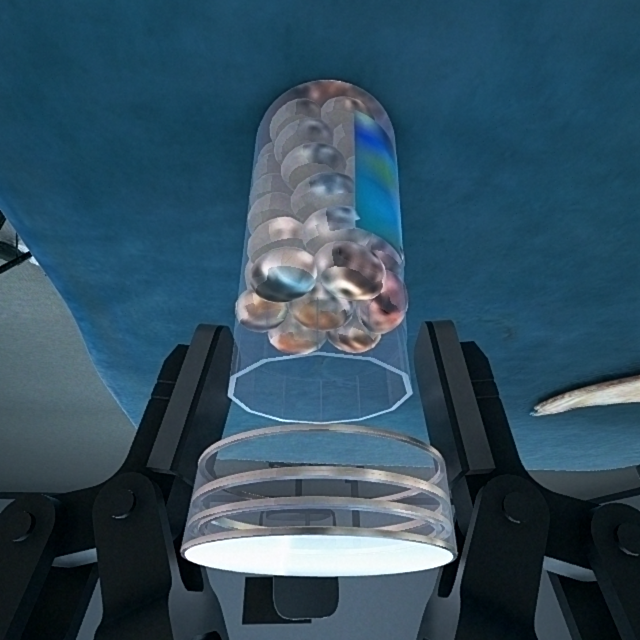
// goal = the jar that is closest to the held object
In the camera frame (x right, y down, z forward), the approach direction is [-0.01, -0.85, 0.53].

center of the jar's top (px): (320, 394)
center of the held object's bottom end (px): (321, 471)
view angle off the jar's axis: 68°
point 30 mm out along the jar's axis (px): (320, 519)
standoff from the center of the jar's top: 0.0207 m
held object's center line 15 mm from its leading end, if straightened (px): (322, 545)
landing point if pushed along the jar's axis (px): (321, 387)
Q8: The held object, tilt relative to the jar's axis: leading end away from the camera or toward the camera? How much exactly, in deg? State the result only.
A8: away, 5°
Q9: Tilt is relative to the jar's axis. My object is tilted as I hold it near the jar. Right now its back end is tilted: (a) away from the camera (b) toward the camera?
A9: b
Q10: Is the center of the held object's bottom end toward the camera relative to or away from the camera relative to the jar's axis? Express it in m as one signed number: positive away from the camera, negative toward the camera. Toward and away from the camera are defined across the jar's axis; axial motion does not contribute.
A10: -0.0049
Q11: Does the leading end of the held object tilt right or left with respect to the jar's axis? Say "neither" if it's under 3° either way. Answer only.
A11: neither
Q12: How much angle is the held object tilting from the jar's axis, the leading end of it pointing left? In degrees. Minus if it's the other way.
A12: -1
